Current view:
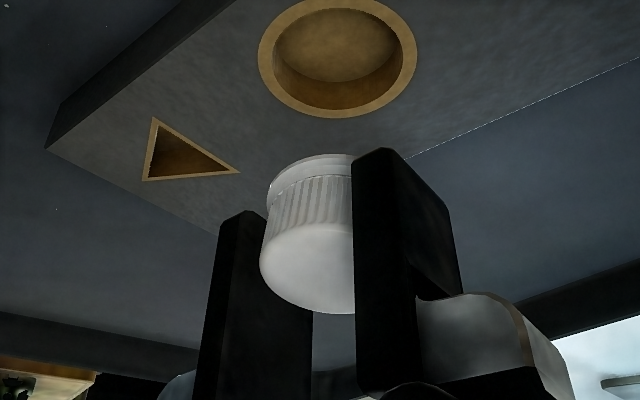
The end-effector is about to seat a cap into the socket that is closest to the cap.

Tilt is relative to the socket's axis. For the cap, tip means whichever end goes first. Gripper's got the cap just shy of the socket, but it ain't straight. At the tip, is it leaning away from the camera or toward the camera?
Away

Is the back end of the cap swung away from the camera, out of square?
No

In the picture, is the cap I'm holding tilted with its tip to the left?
No

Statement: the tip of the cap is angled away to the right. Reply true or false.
true

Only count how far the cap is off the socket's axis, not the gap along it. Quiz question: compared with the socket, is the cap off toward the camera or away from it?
Away from it

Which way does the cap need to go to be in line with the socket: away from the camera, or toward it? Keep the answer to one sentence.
It needs to go toward the camera.
